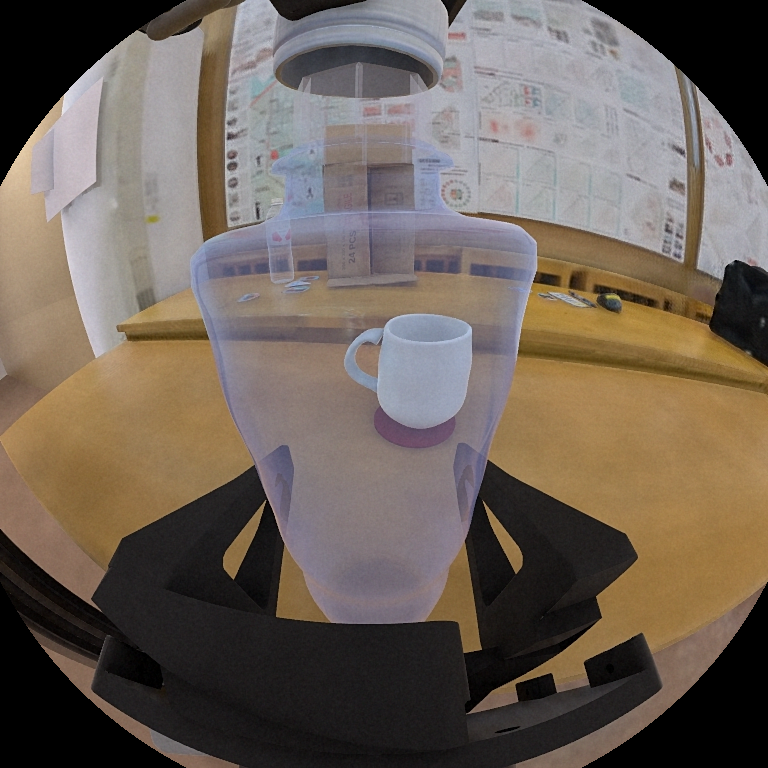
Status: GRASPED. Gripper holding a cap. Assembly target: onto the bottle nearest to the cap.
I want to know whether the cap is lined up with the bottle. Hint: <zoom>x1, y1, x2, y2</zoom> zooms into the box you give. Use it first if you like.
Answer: <zoom>200, 0, 500, 300</zoom>
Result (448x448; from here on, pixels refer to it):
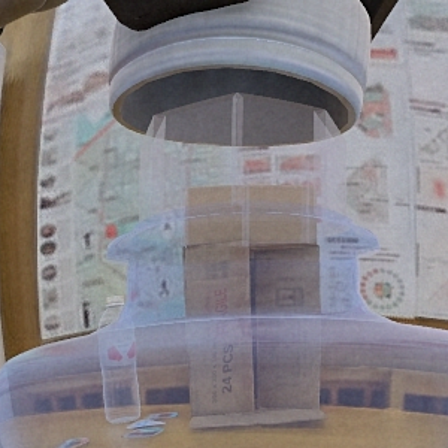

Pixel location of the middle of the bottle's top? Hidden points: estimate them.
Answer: [242, 137]

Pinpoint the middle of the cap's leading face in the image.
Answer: [234, 113]

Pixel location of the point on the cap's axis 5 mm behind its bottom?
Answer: [236, 84]

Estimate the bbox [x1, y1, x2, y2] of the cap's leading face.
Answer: [108, 62, 360, 147]

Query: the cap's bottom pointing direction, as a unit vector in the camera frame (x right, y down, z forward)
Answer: [-0.07, 0.81, 0.59]

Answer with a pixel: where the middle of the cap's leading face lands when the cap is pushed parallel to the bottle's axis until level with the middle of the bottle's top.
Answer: [234, 128]

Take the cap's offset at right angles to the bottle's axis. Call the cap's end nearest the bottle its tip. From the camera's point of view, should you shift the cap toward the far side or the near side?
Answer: The far side

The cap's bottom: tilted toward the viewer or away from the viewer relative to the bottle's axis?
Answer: away

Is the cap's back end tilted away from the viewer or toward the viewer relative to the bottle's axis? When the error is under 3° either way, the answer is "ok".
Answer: toward

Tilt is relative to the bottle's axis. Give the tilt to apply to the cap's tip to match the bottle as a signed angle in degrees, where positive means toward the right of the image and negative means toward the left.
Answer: +4°

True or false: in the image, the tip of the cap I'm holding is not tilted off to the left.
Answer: False
